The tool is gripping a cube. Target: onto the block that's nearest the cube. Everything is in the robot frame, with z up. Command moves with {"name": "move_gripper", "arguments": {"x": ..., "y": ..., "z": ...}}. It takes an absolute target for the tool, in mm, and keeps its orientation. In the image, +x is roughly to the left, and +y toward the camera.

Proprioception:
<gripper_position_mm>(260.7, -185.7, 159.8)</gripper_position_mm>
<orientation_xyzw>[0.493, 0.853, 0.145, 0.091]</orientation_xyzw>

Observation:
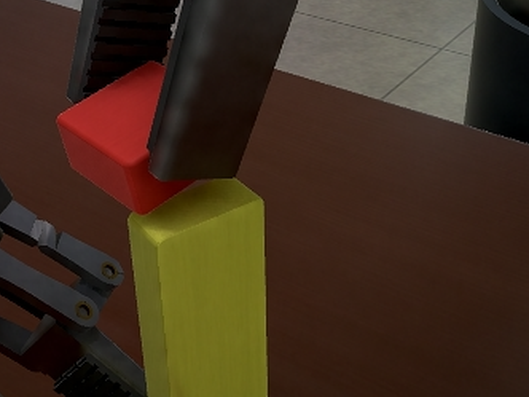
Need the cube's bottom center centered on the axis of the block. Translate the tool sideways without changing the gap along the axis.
{"name": "move_gripper", "arguments": {"x": 251.6, "y": -170.9, "z": 159.8}}
